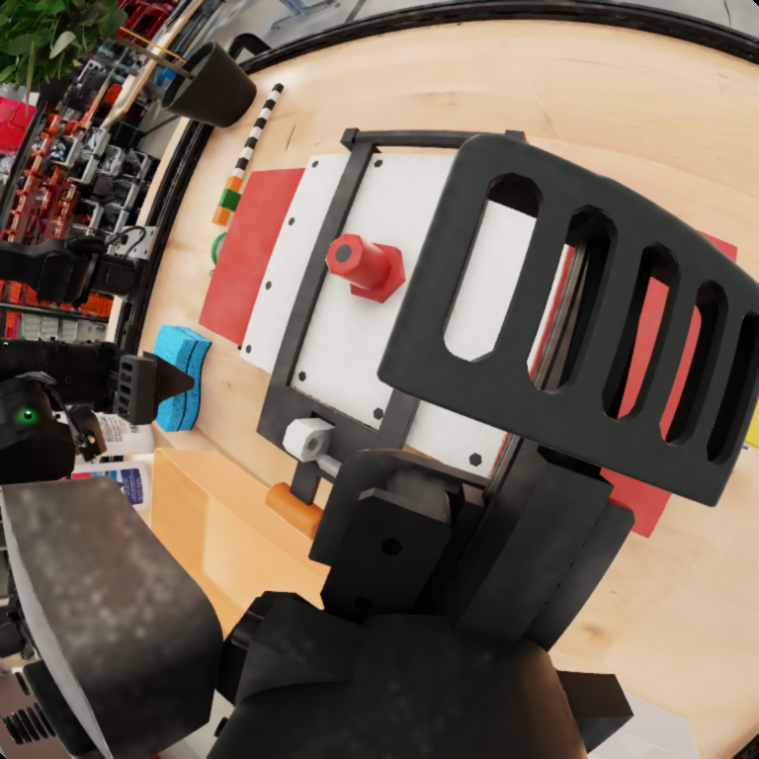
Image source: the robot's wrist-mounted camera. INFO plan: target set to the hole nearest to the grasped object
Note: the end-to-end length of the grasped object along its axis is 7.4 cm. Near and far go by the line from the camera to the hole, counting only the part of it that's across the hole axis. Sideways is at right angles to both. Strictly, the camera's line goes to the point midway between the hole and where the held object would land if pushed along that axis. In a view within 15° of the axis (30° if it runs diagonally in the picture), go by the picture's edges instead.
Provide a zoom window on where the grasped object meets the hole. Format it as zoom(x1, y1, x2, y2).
zoom(290, 410, 390, 510)
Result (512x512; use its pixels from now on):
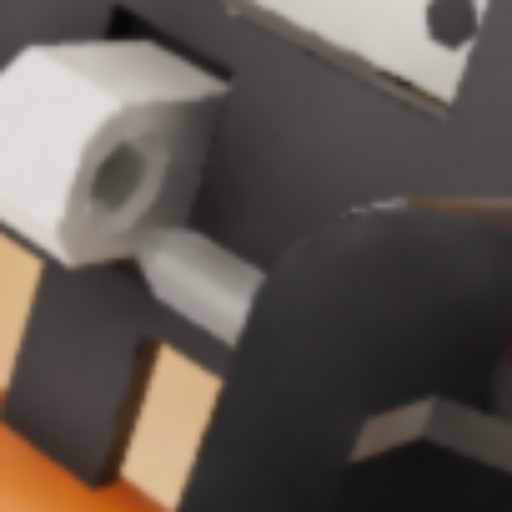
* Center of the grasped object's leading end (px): (142, 242)
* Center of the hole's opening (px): (127, 182)
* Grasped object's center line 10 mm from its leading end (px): (226, 295)
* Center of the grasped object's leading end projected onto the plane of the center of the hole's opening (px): (113, 224)
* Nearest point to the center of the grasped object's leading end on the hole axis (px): (156, 200)
